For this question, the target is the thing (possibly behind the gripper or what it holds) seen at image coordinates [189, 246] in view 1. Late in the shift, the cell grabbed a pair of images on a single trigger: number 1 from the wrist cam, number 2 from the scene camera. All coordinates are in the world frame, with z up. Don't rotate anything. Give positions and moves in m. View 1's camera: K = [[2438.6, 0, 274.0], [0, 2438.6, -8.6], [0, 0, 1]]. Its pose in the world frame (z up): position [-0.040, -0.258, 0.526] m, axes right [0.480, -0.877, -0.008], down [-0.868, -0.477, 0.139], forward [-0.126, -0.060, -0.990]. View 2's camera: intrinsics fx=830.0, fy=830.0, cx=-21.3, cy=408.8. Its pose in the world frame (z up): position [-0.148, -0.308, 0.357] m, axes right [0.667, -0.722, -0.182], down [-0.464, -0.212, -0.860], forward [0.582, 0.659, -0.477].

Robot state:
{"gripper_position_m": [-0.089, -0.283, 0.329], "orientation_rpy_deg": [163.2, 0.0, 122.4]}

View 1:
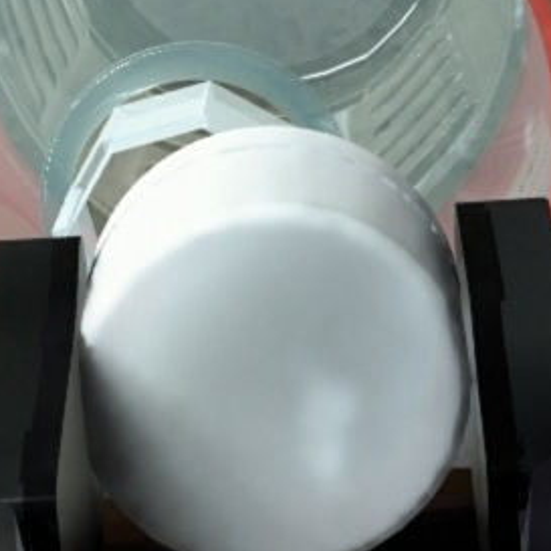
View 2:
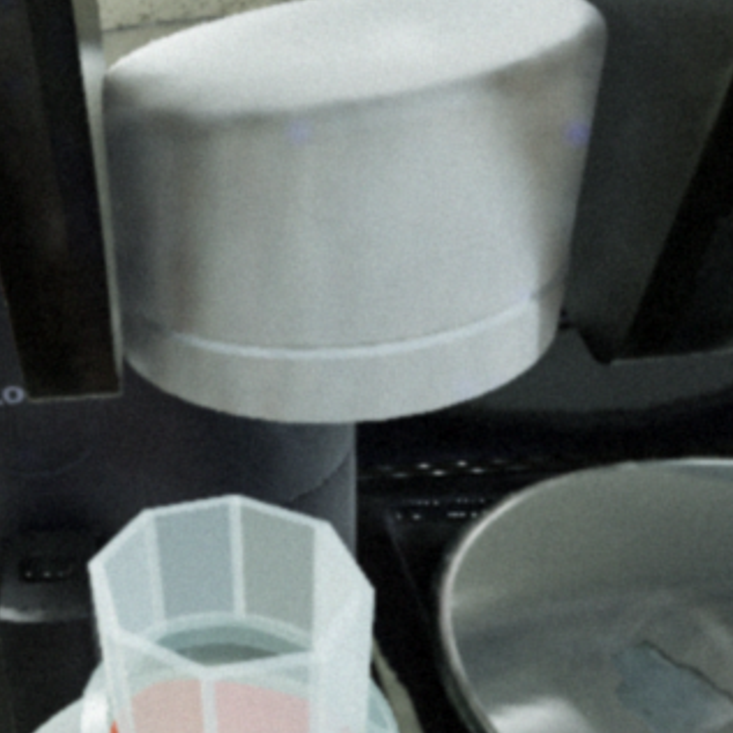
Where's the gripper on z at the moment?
0.329
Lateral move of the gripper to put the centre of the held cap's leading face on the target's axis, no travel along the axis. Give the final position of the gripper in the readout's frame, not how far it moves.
[-0.094, -0.277, 0.329]
